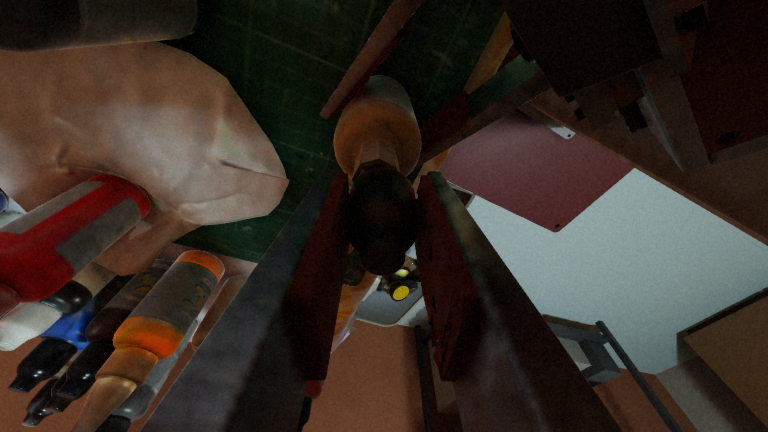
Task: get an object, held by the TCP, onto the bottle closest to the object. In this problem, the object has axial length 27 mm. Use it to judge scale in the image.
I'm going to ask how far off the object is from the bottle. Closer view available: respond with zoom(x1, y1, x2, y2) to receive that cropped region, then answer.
zoom(280, 120, 450, 290)
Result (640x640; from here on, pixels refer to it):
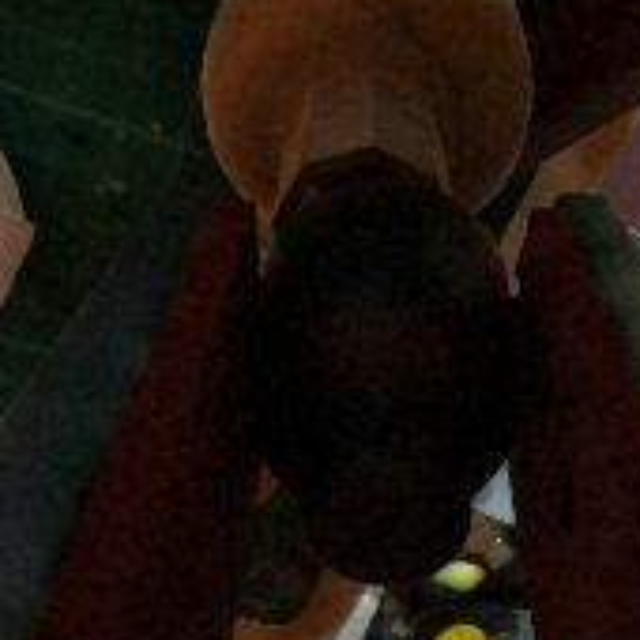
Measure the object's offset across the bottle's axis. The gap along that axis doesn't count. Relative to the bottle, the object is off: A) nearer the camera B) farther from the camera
B
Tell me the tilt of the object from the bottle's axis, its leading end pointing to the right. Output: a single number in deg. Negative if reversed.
0
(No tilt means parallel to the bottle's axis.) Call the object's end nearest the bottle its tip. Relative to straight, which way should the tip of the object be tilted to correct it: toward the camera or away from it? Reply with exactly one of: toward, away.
toward
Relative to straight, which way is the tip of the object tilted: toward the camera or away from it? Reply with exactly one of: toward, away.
away
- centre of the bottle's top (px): (364, 230)
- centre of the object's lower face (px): (384, 291)
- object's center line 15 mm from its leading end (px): (384, 402)
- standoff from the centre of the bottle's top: 4.9 mm
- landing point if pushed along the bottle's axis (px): (384, 258)
